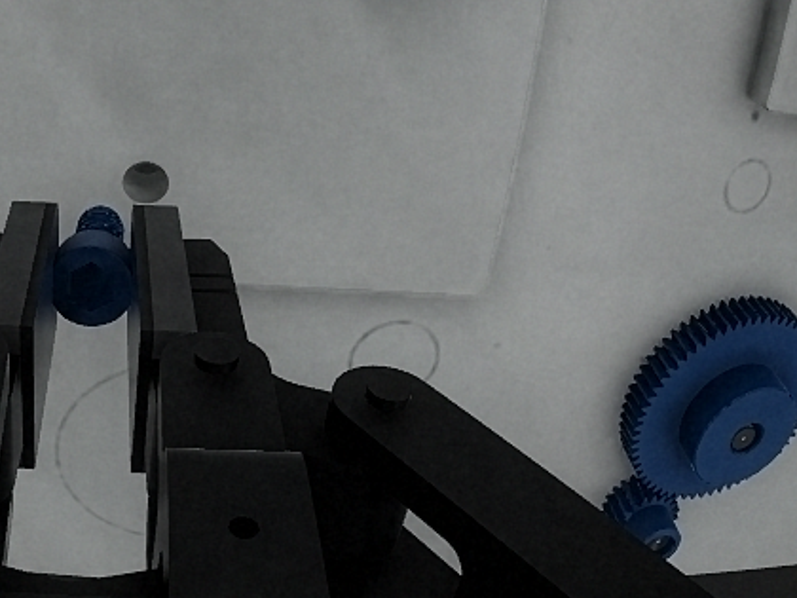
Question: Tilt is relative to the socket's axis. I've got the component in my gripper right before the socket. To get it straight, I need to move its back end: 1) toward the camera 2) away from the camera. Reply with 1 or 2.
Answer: 2

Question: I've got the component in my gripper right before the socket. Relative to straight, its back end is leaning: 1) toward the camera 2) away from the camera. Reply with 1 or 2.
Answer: 1

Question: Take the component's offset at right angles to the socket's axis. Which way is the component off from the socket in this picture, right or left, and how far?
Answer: Left, 7.6 mm

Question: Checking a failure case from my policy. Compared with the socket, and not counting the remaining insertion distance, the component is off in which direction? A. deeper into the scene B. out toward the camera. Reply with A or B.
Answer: B

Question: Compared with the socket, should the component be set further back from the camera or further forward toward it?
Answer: Further back

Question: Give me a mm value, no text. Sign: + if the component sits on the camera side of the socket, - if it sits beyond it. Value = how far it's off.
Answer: 2.3
